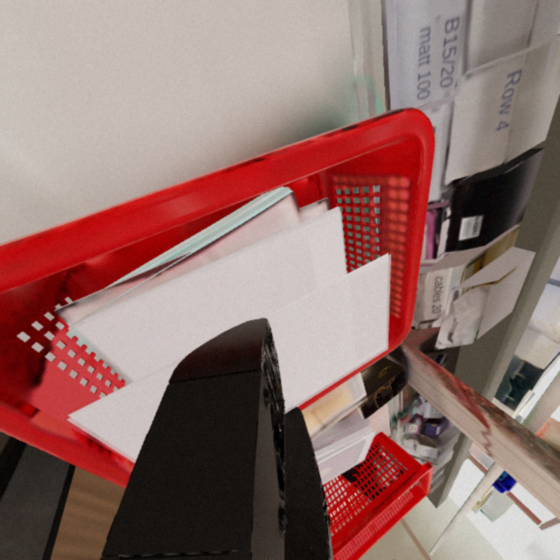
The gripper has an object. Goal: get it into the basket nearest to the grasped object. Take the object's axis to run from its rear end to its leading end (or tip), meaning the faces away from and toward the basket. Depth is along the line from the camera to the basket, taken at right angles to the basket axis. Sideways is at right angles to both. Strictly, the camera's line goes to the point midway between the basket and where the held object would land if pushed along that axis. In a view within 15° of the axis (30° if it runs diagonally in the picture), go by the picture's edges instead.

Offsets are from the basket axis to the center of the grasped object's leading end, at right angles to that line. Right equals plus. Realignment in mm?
9.5 mm
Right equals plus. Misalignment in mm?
-9.5 mm
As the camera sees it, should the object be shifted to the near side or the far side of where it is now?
the near side
